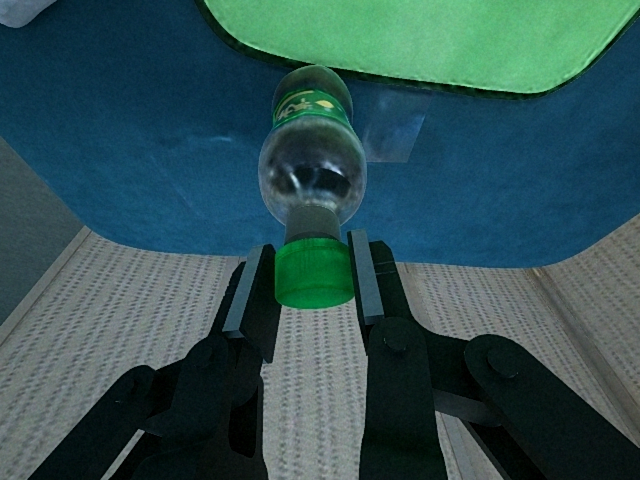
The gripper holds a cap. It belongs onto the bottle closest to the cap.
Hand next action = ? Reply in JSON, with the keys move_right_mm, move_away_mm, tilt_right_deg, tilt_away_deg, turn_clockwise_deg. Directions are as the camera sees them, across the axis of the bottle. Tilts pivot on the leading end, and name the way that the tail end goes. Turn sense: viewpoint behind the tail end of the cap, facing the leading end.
{"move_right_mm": -0.3, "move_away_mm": 5.4, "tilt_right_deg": -3, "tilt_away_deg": -10, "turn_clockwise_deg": 0}
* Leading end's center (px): [313, 256]
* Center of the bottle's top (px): [312, 251]
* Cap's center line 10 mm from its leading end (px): [315, 280]
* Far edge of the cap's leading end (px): [313, 271]
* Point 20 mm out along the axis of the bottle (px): [312, 292]
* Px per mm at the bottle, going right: 2.3
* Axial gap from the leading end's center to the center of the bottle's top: 6.9 mm
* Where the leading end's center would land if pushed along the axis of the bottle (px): [313, 243]
